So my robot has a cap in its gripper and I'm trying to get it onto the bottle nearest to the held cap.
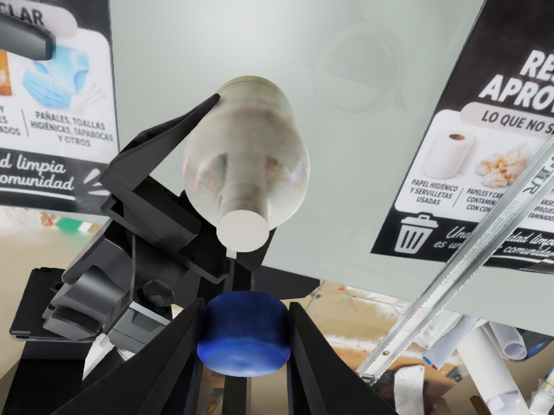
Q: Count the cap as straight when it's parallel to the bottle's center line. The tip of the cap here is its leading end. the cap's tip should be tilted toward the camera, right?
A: no
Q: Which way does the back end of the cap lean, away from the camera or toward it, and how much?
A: Away from the camera, 9 degrees.
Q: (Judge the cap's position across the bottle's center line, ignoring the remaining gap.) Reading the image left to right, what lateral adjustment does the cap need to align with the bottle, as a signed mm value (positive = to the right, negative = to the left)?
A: -3.3 mm
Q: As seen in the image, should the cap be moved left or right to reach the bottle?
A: Left
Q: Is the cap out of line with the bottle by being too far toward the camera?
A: No
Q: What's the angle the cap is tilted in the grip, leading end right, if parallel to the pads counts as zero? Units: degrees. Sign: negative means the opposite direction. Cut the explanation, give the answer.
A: 0
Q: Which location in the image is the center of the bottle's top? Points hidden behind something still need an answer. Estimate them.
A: (242, 232)
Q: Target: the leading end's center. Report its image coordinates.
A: (246, 314)
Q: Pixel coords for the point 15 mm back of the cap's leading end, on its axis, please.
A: (243, 360)
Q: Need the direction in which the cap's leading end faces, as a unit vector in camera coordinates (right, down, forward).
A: [-0.01, -0.65, 0.76]
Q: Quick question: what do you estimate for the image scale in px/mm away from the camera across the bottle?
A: 1.8
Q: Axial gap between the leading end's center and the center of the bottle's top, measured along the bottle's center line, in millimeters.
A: 44.9 mm
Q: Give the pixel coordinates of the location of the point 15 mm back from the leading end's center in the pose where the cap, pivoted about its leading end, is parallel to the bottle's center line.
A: (245, 356)
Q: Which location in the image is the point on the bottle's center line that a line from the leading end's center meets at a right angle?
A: (237, 312)
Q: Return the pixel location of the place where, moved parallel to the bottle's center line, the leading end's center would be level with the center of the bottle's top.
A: (250, 234)
